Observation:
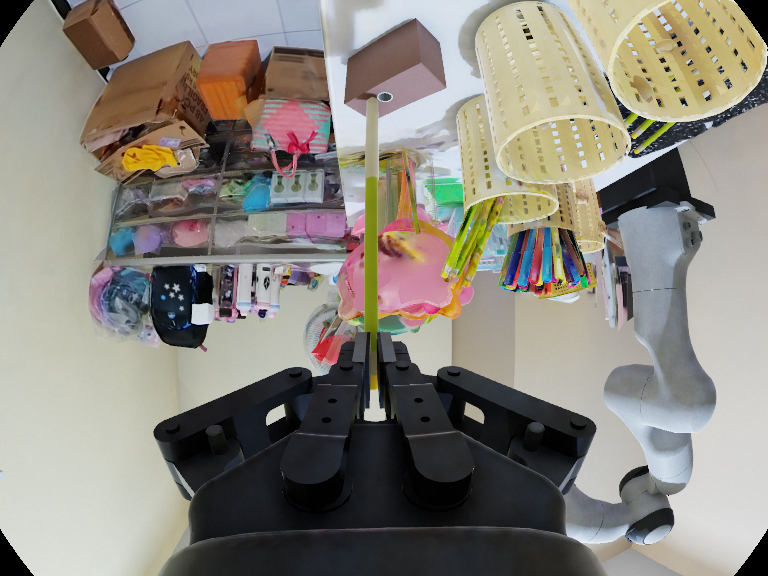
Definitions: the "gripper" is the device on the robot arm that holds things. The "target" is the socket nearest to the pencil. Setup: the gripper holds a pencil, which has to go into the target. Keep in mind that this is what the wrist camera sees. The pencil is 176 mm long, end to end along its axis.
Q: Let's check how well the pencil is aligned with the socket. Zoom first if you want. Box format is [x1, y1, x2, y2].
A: [320, 50, 420, 150]
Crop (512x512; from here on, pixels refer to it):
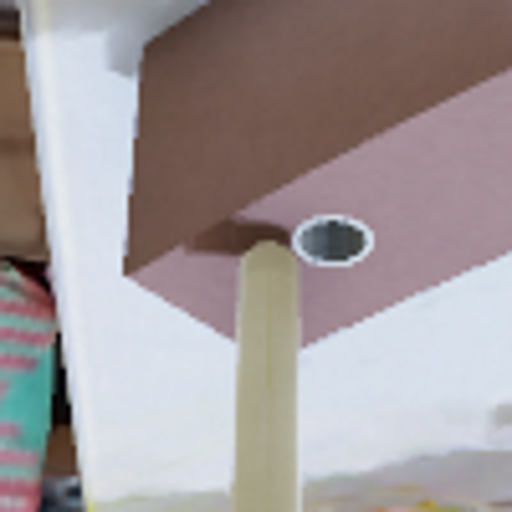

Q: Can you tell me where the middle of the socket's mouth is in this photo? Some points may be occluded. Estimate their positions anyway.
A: (333, 241)

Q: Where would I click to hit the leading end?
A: (269, 255)

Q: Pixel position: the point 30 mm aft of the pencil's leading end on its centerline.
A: (266, 430)

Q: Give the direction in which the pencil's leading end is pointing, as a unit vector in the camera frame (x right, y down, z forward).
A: [-0.01, -0.99, 0.17]

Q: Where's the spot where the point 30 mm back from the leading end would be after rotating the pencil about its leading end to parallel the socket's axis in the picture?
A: (265, 440)

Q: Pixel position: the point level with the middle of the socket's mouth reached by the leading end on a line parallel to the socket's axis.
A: (269, 239)

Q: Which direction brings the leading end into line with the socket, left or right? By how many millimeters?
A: right, 8 mm

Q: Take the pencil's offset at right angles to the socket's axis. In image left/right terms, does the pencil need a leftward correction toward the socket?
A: No
